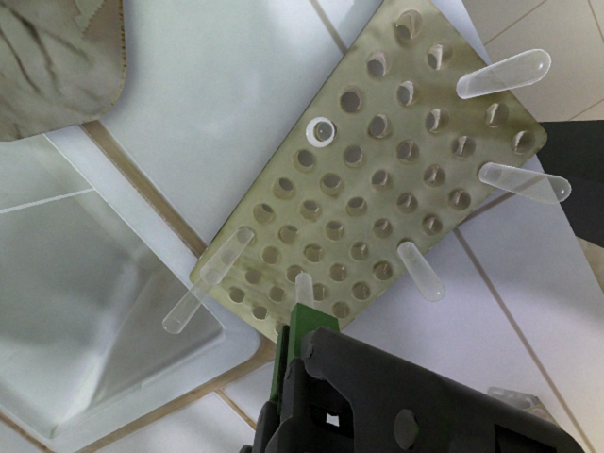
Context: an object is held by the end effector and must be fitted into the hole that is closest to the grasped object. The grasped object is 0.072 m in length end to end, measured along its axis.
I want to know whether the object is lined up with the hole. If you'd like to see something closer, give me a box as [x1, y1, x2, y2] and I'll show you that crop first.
[270, 250, 370, 350]
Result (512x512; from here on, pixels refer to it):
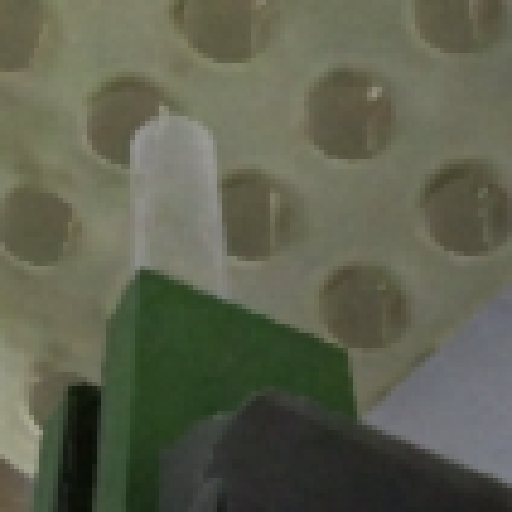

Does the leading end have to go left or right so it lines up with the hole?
left

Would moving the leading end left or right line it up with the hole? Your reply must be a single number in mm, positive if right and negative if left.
-6.1

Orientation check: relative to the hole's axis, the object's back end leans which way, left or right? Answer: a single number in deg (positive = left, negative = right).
-7

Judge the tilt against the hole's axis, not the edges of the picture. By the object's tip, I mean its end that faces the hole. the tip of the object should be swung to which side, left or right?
right

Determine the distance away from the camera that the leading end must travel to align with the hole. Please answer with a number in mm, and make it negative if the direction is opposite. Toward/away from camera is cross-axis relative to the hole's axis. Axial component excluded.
-1.1
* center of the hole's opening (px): (129, 128)
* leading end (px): (172, 150)
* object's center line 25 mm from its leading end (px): (179, 262)
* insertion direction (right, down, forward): [0.09, -0.34, 0.94]
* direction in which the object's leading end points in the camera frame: [-0.03, -0.35, 0.94]
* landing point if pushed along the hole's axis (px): (172, 145)
